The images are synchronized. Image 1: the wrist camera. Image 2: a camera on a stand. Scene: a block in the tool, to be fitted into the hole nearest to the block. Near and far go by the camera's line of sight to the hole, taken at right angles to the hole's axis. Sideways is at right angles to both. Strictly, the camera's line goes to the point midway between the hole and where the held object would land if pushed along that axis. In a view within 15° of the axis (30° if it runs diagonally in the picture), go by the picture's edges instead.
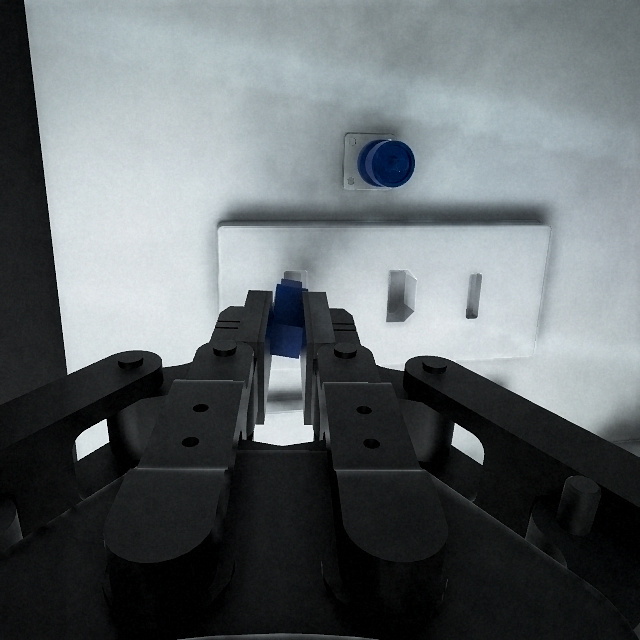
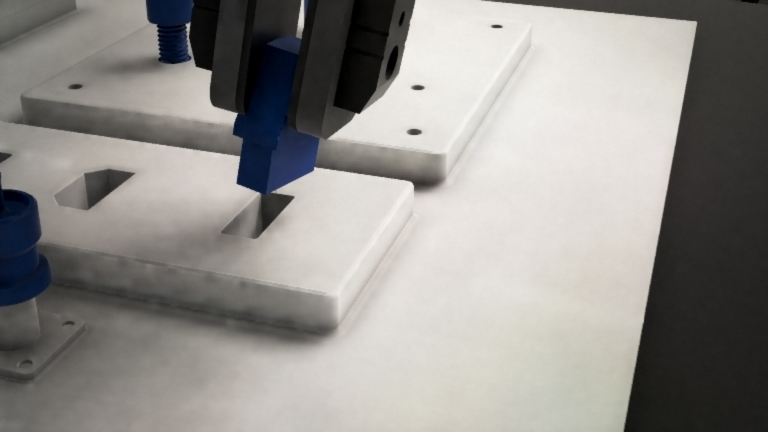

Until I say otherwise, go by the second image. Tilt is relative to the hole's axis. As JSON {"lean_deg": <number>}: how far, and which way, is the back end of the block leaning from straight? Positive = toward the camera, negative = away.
{"lean_deg": -2}
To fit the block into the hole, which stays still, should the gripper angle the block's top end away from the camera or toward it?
Angle the top end 2 degrees toward the camera.
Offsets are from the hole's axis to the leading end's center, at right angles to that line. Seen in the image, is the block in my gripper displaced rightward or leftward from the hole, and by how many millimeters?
Rightward, 3.7 mm
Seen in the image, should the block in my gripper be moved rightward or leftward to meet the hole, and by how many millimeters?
Leftward, 3.7 mm
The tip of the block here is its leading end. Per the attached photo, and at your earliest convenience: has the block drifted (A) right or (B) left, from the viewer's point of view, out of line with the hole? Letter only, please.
A
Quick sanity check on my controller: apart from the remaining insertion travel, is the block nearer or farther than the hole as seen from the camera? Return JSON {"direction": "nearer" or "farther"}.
{"direction": "nearer"}
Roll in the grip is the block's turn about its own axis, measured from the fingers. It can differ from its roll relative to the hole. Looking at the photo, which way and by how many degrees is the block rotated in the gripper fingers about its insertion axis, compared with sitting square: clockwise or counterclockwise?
clockwise, 9°
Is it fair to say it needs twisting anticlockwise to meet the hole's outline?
Yes
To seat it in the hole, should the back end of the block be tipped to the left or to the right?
left
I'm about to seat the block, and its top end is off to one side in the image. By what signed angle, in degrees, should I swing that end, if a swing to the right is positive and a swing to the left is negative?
-10°
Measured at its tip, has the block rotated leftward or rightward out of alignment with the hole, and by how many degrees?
Leftward, 10°
